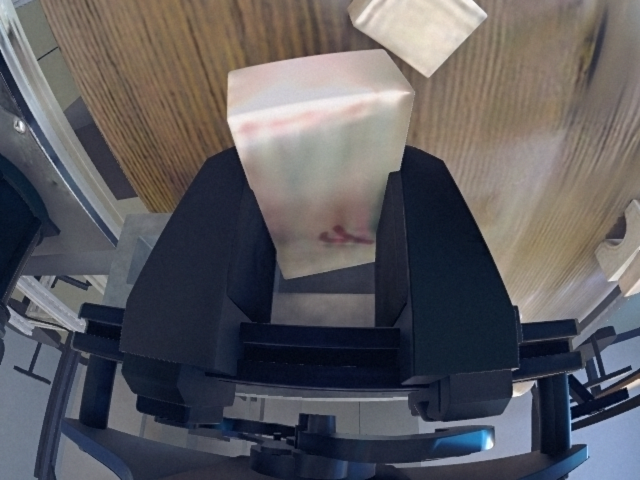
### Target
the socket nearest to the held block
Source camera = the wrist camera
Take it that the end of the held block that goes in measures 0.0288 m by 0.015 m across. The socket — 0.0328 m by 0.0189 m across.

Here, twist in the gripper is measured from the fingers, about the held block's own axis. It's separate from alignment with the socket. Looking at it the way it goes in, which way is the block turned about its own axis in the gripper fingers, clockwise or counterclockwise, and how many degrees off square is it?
14° counterclockwise
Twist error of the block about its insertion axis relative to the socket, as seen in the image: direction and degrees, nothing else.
counterclockwise 13°
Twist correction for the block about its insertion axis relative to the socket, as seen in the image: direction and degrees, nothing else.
clockwise 13°
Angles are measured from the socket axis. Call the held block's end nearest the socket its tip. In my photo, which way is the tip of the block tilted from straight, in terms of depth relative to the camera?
Toward the camera
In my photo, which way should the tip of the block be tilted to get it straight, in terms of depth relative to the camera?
Away from the camera
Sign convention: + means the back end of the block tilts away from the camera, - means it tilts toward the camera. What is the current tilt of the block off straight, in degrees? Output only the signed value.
+2
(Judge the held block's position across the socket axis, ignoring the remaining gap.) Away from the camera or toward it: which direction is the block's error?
Away from the camera.
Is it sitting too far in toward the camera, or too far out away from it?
Too far out away from it
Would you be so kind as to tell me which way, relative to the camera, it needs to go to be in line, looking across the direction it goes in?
Toward the camera
